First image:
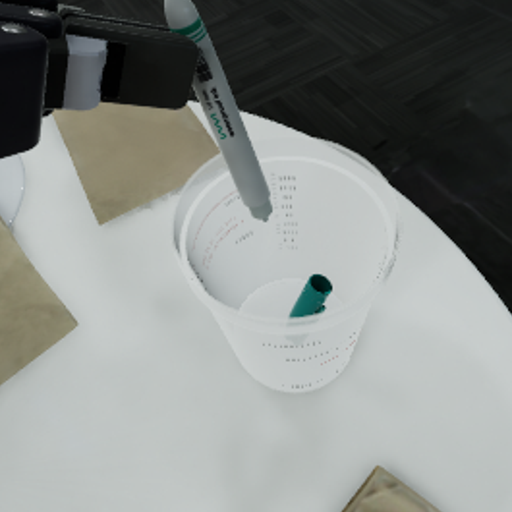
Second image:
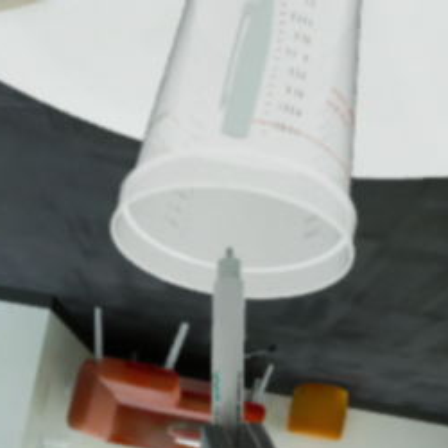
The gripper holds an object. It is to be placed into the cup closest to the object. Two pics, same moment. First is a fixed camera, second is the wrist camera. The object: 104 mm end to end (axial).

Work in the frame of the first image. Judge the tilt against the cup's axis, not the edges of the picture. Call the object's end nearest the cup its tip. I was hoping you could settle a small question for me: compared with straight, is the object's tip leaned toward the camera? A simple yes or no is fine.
Yes
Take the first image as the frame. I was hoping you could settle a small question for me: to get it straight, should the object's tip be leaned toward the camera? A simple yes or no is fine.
No
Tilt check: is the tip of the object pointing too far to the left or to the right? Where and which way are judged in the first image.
right
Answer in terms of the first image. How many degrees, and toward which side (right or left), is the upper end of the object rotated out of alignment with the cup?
10° to the left
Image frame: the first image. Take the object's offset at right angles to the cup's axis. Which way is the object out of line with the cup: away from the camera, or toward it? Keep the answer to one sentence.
It is out of line toward the camera.
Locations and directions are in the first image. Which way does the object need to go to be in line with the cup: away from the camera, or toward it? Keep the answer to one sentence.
It needs to go away from the camera.
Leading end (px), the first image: [266, 220]
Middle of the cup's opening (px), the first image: [282, 214]
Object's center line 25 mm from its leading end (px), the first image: [249, 179]
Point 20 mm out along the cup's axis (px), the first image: [279, 182]
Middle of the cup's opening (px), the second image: [227, 254]
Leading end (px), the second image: [229, 247]
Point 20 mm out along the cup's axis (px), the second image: [218, 302]
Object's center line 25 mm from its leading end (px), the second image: [228, 308]
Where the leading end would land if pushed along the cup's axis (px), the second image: [229, 246]
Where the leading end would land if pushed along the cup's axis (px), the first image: [266, 221]
